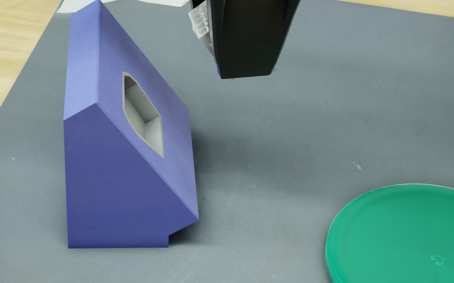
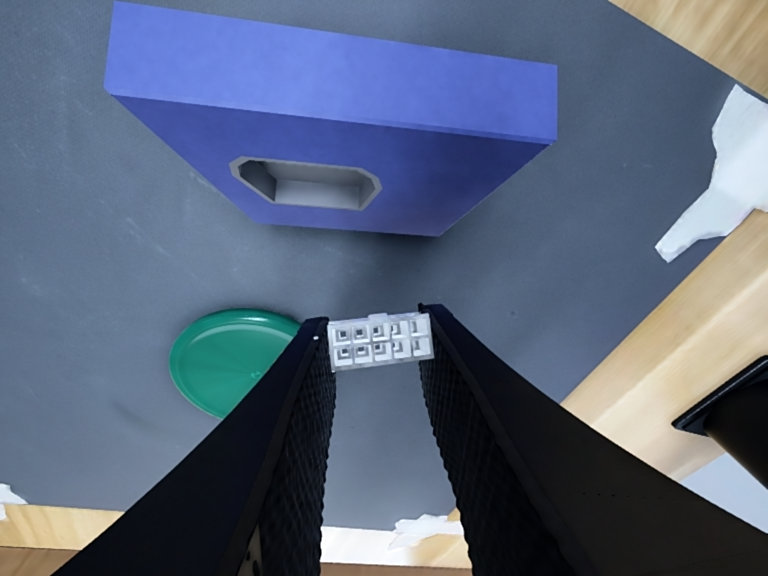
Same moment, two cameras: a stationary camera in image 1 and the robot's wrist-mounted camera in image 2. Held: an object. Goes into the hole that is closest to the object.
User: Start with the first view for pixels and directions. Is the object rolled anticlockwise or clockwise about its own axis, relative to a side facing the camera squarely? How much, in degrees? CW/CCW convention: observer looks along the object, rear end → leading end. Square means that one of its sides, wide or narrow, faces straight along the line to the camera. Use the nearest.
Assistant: anticlockwise, 29 deg

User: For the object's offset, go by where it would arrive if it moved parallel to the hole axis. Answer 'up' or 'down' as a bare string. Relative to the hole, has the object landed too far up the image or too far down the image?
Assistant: up

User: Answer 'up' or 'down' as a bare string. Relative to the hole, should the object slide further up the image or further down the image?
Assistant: down

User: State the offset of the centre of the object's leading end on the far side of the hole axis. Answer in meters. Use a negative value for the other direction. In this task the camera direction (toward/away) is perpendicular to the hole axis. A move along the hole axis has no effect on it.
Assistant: 0.0147

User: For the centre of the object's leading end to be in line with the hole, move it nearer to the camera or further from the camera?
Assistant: nearer

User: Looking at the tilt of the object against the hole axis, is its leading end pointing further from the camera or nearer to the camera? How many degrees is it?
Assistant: nearer, 6 deg

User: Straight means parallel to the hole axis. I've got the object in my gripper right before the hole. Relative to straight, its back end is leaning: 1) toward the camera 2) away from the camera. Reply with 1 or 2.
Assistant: 2

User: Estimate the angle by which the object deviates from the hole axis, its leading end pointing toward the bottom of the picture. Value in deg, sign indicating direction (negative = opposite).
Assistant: 7

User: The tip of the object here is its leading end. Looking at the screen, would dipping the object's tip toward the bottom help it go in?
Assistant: No
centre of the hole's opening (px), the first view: [142, 113]
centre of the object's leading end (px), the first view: [208, 47]
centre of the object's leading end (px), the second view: [374, 315]
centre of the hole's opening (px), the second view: [311, 188]
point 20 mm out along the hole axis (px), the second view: [306, 264]
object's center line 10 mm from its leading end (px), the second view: [378, 354]
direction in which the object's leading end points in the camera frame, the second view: [-0.11, -0.99, 0.11]
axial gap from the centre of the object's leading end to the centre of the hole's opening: 0.0322 m
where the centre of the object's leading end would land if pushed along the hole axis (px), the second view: [380, 193]
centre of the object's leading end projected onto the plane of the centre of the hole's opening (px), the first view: [140, 85]
